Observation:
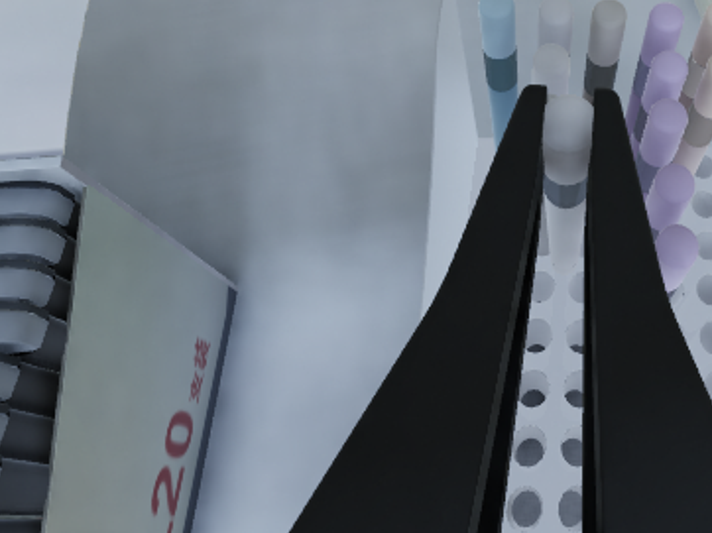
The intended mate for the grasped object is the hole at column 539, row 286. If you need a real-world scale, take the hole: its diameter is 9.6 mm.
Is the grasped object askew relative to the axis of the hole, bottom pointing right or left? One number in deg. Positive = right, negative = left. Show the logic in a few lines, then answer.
Bottom at (564, 260)
50 mm back along its center line: (565, 231)
If it were straight, that would be at (570, 204)
The difference has a component of 4.0 px left
At about 4.02 px/mm, that's 4.0 / 4.02 = 1.0 mm
Its back end leans asin(1.0 / 50) = 1° that way, so its bottom points right
Final answer: 1

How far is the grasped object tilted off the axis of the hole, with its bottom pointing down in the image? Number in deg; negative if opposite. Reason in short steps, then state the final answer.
Bottom at (564, 260)
50 mm back along its center line: (565, 231)
If it were straight, that would be at (570, 204)
The difference has a component of 26.4 px down in the image
At about 4.04 px/mm, that's 26.4 / 4.04 = 6.5 mm
Its back end leans asin(6.5 / 50) = 7° that way, so its bottom points up in the image
Final answer: -7

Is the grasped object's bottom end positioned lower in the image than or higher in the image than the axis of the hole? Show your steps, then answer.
Bottom at (564, 260), hole at (539, 286)
Gap along the axis ≈ 8.1 mm
Pushed straight in, it lands at (563, 267)
Its miss has a component of 19.0 px up in the image
Scale that way ≈ 3.36 px/mm
Offset = 19.0 / 3.36 = 5.7 mm
Final answer: Higher

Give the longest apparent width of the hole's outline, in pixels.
33 px

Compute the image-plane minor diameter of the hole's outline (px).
31 px

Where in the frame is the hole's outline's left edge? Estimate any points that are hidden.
(523, 285)

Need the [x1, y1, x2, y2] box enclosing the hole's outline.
[524, 269, 555, 302]

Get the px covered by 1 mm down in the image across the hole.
3.4

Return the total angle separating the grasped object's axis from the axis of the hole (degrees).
8°
